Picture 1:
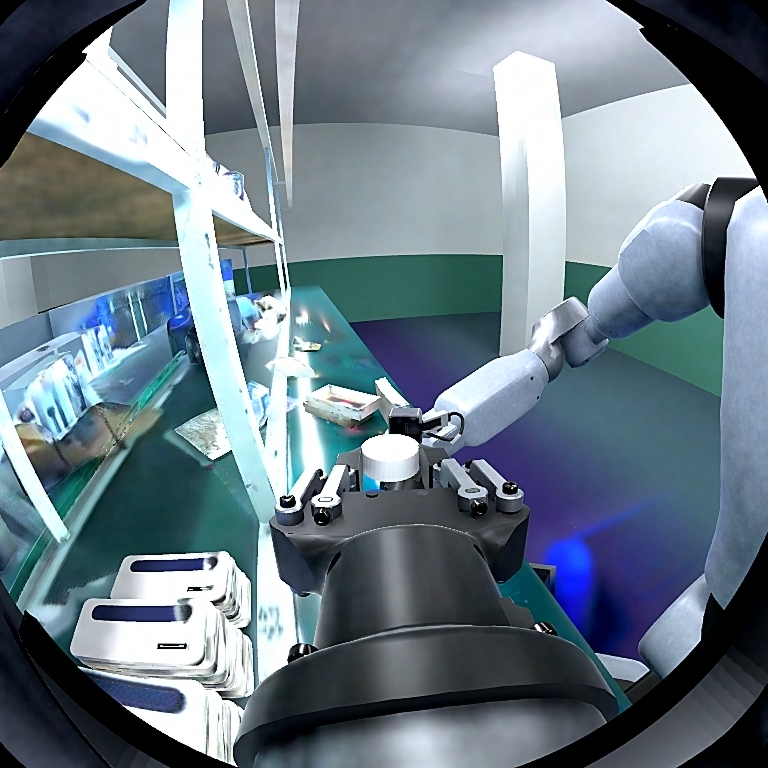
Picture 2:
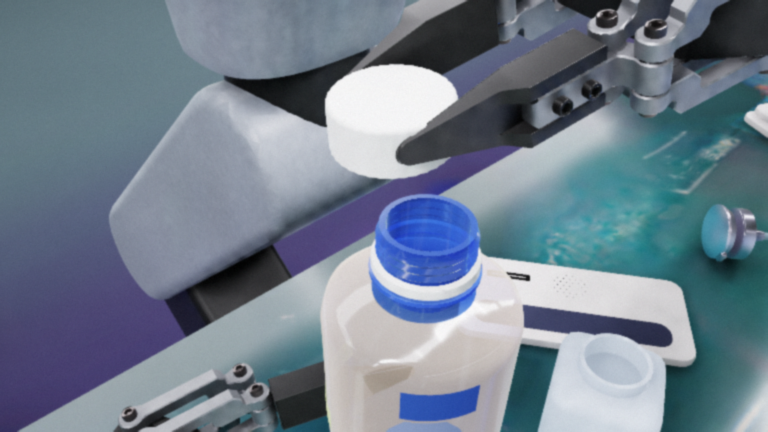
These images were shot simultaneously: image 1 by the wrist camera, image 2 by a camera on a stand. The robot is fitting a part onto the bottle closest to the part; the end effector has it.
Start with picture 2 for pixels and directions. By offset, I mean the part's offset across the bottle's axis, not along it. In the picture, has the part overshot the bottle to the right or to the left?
It has overshot to the left.
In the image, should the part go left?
No
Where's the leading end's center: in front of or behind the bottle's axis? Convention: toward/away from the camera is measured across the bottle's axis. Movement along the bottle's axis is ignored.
Behind
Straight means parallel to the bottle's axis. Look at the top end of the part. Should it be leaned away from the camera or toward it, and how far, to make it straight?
Away from the camera, 2 degrees
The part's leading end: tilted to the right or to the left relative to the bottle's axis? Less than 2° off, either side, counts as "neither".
Right
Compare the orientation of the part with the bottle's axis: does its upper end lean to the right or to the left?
Left
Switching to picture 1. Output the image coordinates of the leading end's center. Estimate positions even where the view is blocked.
(390, 466)
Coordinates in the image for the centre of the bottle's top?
(374, 502)
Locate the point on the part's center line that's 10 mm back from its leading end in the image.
(390, 453)
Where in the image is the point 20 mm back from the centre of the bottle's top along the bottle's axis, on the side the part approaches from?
(372, 478)
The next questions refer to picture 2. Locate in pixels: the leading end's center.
(393, 140)
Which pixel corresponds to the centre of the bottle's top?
(428, 223)
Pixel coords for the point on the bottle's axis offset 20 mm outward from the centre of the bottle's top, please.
(432, 168)
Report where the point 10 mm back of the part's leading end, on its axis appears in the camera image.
(391, 111)
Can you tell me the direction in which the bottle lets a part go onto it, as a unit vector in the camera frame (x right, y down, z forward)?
[-0.02, 0.79, 0.61]
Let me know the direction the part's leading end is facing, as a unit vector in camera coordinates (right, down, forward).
[0.05, 0.76, 0.64]
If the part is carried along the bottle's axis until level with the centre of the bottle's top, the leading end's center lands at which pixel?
(390, 208)
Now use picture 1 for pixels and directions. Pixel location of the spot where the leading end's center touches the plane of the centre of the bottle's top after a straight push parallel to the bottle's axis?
(391, 496)
